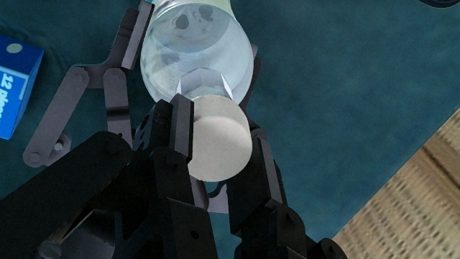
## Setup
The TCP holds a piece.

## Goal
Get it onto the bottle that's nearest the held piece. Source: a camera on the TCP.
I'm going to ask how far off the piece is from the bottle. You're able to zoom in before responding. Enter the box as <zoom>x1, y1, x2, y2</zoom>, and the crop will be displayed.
<zoom>160, 60, 270, 170</zoom>
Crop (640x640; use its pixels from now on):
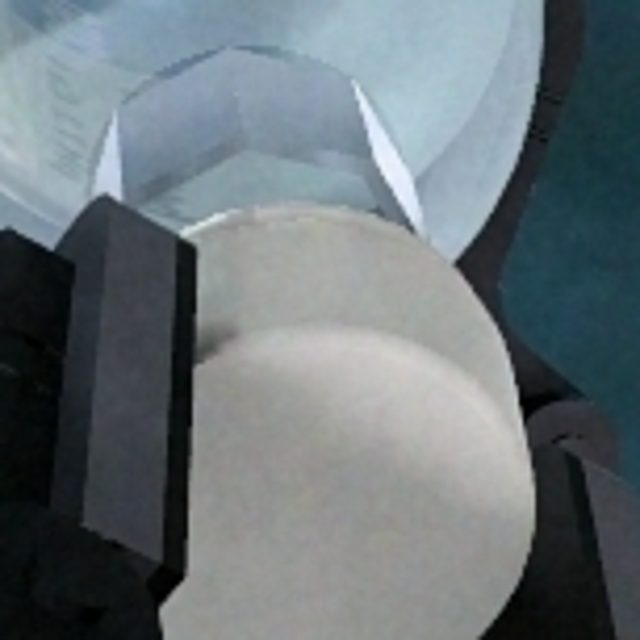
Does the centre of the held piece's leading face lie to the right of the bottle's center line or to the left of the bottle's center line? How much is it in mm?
right, 0.5 mm
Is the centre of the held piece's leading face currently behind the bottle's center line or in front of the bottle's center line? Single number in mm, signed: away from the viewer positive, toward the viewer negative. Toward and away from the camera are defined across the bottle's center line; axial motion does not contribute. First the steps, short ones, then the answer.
Leading end at [289, 389], bottle at [264, 289]
Gap along the axis ≈ 9.3 mm
Pushed straight on, it lands at [277, 326]
Its miss has a component of 38.4 px away from the viewer
Scale that way ≈ 11.84 px/mm
Offset = 38.4 / 11.84 = 3.2 mm
Answer: +3.2
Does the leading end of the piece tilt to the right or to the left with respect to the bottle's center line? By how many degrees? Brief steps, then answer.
Leading end at [289, 389]
10 mm back along its center line: [300, 462]
If it were straight, that would be at [304, 463]
The difference has a component of 3.0 px to the left
At about 14.71 px/mm, that's 3.0 / 14.71 = 0.2 mm
Its rear end leans asin(0.2 / 10) = 1° that way, so its leading end points to the right
Answer: right, 1°
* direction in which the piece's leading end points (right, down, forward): [-0.11, -0.50, 0.86]
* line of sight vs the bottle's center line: 29°
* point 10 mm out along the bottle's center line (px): [276, 356]
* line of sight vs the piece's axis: 30°
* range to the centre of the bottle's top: 19.8 cm
